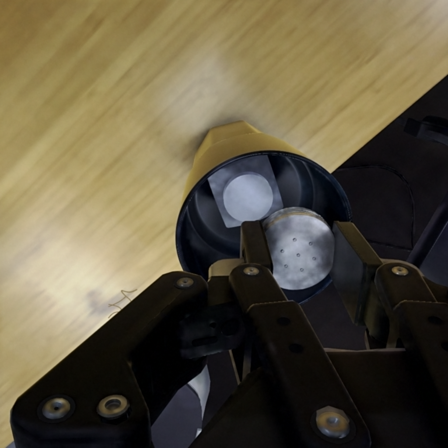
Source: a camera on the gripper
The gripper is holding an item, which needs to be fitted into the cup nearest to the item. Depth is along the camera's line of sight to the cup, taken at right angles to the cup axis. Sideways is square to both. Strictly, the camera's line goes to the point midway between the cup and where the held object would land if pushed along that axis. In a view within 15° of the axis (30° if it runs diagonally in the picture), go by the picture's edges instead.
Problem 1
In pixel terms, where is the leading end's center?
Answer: (293, 245)
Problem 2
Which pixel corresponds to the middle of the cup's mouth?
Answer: (265, 238)
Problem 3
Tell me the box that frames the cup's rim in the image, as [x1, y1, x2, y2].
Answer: [179, 155, 348, 310]
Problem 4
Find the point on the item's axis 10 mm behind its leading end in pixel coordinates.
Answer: (298, 254)
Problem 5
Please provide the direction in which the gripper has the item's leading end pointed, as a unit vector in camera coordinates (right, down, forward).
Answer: [-0.04, -0.30, 0.95]
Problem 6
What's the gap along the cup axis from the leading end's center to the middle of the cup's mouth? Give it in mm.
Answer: 19 mm
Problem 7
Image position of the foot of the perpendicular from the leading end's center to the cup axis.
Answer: (273, 259)
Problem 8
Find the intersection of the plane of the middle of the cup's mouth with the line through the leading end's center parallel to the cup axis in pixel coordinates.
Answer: (283, 225)
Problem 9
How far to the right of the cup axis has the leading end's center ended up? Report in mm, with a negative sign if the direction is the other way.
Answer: 9
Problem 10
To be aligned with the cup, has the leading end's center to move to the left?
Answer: Yes
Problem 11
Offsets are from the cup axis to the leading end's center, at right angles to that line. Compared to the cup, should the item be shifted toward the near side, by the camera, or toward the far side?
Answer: Toward the far side, 3 mm.
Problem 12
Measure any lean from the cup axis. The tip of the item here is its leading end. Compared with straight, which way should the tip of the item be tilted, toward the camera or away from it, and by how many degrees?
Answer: Toward the camera, 6°
